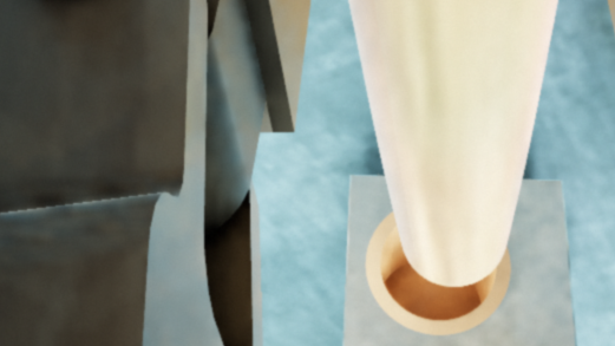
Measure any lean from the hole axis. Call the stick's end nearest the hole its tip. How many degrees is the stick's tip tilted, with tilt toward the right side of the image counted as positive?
3.6°

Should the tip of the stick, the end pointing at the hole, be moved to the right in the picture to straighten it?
No

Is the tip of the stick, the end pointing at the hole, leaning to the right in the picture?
Yes

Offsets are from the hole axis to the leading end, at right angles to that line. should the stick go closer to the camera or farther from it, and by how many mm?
closer to the camera, 1 mm

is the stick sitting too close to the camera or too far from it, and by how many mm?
too far from the camera, 1 mm

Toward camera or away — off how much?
1 mm away from the camera.

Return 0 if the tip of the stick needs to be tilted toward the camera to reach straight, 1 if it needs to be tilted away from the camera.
0

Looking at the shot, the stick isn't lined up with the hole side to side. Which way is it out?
Right

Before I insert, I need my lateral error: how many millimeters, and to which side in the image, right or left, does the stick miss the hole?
2 mm, right
